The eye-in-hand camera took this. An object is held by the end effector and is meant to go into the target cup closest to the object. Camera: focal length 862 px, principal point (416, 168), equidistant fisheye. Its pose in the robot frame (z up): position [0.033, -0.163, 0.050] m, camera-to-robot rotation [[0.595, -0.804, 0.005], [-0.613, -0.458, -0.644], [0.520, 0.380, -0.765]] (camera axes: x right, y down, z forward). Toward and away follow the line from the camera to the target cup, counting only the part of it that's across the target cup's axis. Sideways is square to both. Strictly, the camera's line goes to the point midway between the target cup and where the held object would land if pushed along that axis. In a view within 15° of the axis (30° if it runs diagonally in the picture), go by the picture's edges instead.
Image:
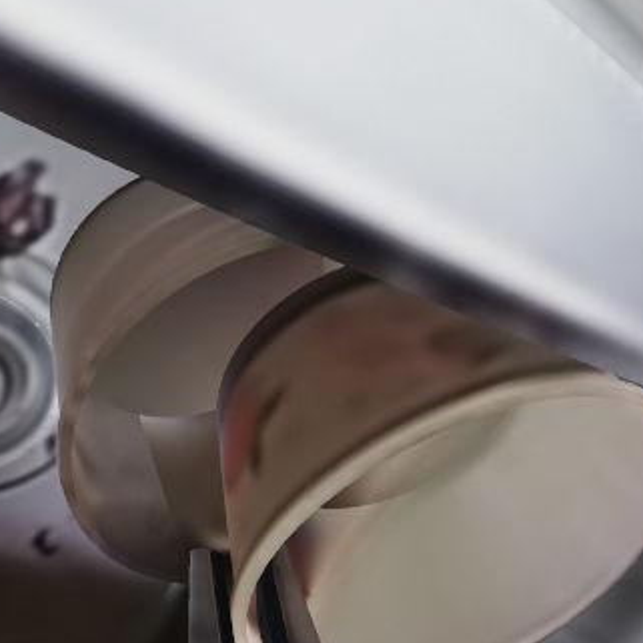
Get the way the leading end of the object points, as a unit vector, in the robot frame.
[0.15, -0.07, -0.99]

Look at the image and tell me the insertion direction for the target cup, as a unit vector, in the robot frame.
[0.00, 0.00, -1.00]

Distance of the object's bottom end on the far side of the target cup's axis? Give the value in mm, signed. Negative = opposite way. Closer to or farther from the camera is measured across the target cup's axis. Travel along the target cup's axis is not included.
-3.5

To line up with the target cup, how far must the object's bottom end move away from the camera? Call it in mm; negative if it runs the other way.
3.5

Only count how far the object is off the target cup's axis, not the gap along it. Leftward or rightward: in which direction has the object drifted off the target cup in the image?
Rightward

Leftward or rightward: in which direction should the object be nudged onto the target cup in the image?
Leftward

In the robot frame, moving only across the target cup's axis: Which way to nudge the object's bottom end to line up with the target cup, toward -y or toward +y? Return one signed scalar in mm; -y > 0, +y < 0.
-8.0

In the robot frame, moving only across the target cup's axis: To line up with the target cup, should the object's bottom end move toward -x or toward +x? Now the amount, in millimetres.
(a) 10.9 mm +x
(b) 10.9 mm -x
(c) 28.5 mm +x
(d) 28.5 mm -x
d

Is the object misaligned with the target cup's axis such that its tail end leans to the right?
No

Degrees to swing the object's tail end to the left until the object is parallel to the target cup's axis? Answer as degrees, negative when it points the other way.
-10
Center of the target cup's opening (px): (279, 431)
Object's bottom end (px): (376, 389)
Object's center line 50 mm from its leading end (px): (449, 521)
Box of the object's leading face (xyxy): [216, 252, 522, 498]
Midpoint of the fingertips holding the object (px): (240, 586)
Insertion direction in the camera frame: [-0.52, -0.38, 0.77]
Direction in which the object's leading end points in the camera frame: [-0.38, -0.46, 0.80]
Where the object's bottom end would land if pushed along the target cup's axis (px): (355, 364)
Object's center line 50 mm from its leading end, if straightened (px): (478, 503)
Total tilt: 10°
